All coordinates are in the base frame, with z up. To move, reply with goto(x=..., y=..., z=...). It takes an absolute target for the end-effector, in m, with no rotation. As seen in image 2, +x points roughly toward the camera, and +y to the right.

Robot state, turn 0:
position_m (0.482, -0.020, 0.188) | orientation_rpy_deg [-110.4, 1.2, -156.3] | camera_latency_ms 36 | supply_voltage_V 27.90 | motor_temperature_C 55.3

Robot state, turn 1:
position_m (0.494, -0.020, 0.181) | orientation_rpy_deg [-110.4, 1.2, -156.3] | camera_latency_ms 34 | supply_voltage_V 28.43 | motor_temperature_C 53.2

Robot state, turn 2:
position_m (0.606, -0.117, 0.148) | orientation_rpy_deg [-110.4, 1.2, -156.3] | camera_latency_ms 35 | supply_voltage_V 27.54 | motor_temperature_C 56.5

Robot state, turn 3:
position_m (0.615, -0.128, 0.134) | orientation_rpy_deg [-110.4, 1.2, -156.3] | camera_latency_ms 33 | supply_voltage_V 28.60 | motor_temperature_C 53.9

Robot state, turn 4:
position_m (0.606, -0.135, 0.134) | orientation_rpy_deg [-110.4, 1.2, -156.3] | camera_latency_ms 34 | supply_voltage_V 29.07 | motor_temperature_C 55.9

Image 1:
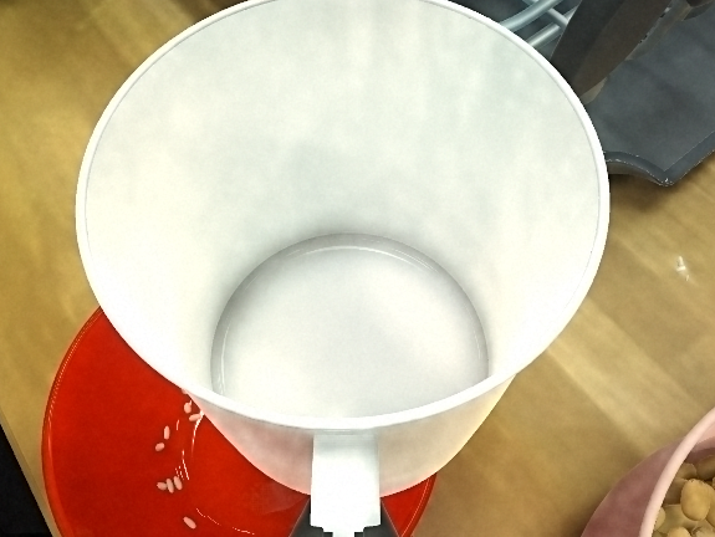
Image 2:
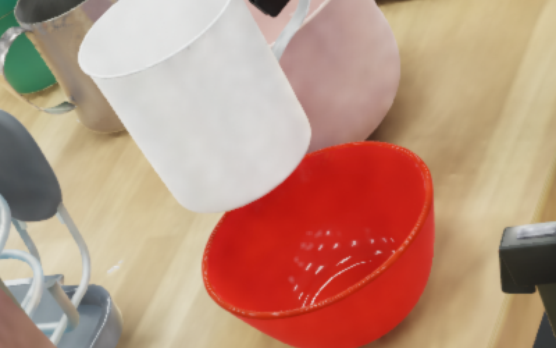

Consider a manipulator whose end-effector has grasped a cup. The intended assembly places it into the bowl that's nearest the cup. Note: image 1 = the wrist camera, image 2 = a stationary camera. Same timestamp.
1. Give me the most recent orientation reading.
[-110.4, 1.2, -156.3]
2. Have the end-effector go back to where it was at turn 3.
goto(x=0.615, y=-0.128, z=0.134)
